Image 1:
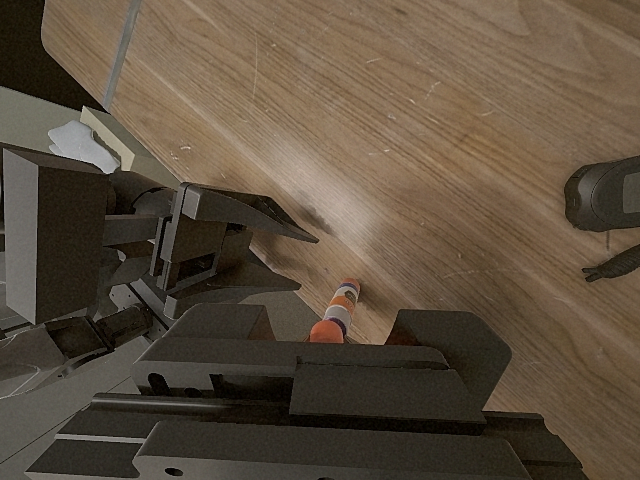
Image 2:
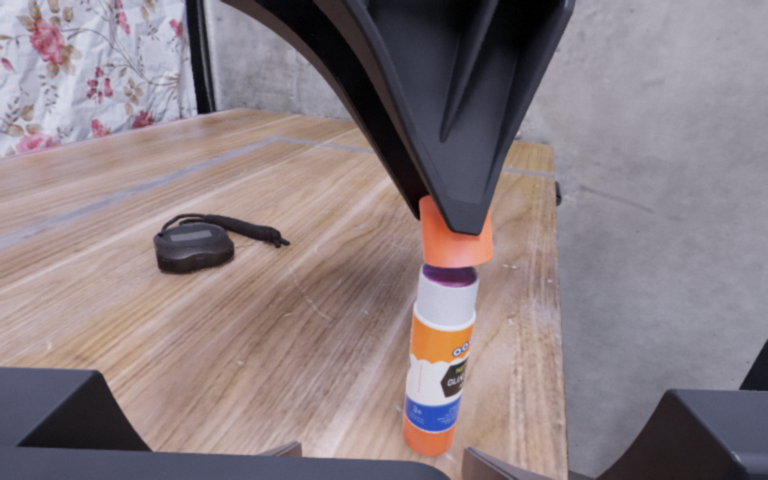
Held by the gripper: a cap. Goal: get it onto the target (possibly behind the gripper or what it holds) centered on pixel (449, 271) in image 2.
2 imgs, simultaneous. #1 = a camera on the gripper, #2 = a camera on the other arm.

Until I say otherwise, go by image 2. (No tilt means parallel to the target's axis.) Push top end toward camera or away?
toward
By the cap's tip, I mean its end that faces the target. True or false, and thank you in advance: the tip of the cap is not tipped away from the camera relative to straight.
True
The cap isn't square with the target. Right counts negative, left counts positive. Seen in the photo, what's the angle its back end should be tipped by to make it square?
-12°
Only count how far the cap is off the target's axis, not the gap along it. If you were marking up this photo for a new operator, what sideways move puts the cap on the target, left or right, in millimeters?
Left, 2 mm
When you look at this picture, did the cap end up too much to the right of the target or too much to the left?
right
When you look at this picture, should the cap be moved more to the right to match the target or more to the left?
left
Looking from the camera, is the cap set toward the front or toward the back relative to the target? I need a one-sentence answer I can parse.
It is set toward the front.
